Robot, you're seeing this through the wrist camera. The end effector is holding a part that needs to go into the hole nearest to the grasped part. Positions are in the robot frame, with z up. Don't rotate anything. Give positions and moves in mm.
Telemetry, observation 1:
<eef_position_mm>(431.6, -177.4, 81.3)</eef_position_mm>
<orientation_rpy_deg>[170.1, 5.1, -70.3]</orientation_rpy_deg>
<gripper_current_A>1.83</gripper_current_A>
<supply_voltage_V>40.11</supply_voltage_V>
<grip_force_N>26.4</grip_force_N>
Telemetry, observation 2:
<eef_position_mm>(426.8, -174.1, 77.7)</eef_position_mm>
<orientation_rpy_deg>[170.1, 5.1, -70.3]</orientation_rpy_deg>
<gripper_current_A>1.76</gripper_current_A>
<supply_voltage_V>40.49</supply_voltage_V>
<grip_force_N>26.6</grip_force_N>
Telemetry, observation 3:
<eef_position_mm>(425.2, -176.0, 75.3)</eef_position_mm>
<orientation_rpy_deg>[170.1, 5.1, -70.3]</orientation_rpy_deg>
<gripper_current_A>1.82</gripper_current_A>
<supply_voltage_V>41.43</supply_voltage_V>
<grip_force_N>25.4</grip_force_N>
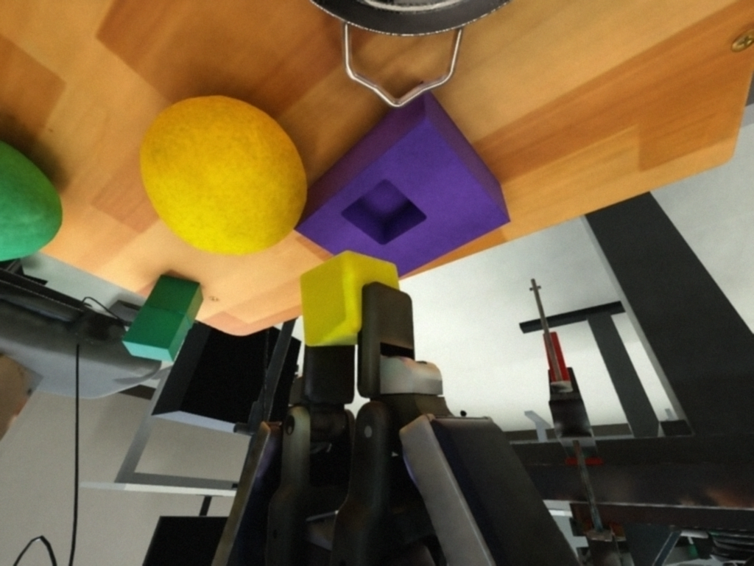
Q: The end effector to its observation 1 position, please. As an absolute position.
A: (431.6, -177.4, 81.3)
